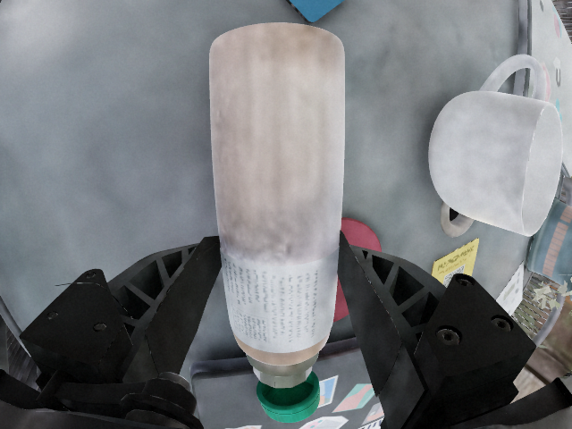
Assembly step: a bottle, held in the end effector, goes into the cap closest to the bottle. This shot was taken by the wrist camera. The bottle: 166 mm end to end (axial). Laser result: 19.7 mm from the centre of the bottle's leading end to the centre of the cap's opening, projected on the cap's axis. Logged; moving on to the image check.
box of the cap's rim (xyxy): [261, 367, 313, 405]
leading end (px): (282, 365)
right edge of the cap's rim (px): (313, 379)
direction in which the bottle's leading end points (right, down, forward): [0.01, 0.95, 0.31]
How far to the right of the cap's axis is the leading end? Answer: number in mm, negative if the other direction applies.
+0.2
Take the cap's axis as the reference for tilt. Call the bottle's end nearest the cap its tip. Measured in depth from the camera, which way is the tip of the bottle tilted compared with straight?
Away from the camera
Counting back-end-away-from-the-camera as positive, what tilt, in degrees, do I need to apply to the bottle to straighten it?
4.7 degrees
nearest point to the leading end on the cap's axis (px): (282, 365)
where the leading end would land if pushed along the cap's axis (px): (287, 385)
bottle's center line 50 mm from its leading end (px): (280, 300)
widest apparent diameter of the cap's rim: 53 px
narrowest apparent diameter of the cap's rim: 38 px
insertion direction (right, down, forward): [0.16, 0.95, 0.25]
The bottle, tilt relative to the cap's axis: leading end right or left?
left
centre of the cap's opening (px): (287, 385)
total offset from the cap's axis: 0.4 mm
